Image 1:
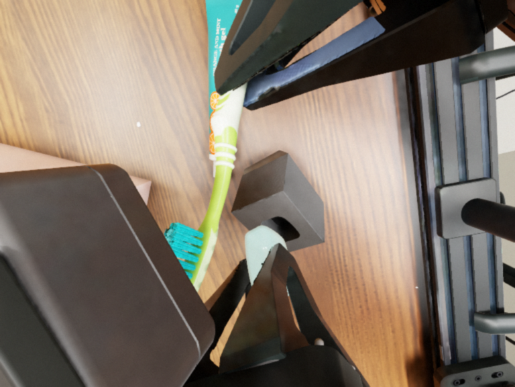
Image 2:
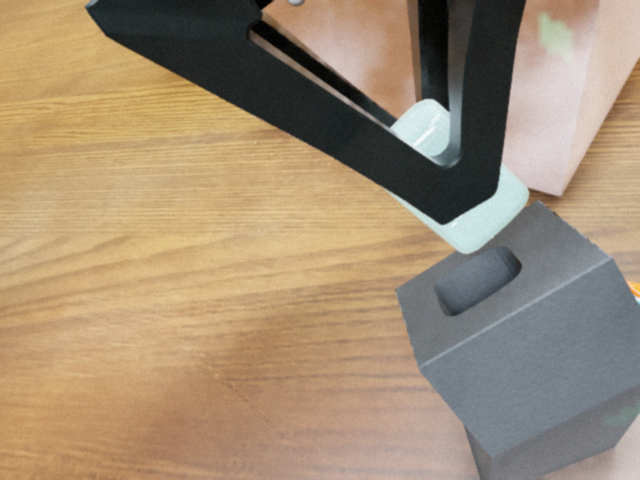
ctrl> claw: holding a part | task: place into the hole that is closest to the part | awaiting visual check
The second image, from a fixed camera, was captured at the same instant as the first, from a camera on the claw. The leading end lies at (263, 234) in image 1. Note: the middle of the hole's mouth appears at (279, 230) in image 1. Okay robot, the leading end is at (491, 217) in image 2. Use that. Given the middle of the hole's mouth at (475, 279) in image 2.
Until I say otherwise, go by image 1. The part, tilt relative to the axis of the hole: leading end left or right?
Left

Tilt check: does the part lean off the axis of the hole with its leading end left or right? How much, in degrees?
16° left

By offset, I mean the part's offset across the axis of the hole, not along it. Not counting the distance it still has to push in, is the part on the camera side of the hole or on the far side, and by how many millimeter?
On the camera side, 8.0 mm.

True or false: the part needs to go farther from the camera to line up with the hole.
True

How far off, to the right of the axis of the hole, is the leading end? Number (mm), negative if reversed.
-9.3

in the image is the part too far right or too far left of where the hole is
too far left

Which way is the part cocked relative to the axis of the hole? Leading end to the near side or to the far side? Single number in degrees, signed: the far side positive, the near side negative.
-2

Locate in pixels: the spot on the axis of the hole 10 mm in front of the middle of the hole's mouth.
(277, 242)

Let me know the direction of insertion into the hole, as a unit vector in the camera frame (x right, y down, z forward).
[0.16, -0.67, 0.72]

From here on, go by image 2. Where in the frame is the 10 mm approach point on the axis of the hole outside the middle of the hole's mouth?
(456, 252)

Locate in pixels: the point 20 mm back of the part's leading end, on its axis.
(443, 173)

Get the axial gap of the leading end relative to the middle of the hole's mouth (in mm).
12.0

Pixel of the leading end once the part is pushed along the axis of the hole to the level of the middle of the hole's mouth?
(512, 251)

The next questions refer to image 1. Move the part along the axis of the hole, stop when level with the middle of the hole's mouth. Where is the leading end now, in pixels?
(266, 219)
